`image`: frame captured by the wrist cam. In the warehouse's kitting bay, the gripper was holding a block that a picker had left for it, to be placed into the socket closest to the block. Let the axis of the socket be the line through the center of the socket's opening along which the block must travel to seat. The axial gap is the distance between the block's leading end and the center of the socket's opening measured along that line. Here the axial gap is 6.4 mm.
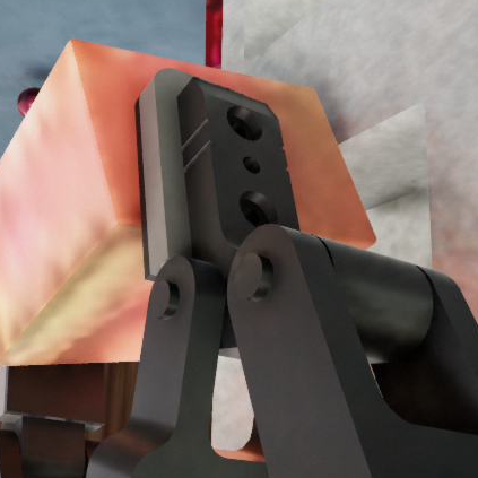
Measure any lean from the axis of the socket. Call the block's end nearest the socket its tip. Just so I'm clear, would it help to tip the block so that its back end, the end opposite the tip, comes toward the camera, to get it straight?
No
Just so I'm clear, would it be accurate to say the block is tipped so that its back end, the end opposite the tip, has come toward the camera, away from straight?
Yes
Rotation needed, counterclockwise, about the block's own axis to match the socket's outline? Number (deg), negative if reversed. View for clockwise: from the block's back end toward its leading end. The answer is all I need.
-17
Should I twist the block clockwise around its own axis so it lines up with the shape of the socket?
Yes
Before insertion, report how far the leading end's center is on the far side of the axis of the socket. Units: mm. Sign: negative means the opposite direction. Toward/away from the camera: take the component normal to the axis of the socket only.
13
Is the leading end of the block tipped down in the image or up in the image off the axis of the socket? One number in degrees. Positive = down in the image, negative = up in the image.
-6
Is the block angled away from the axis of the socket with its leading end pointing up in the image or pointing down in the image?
Up
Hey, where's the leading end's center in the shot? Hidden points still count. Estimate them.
(260, 234)
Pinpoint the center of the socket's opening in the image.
(318, 243)
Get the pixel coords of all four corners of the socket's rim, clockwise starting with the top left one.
(241, 194), (424, 100), (435, 318), (238, 352)
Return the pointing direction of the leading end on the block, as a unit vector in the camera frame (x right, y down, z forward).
[0.85, 0.02, 0.52]
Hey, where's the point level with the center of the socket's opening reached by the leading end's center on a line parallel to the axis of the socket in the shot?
(283, 238)
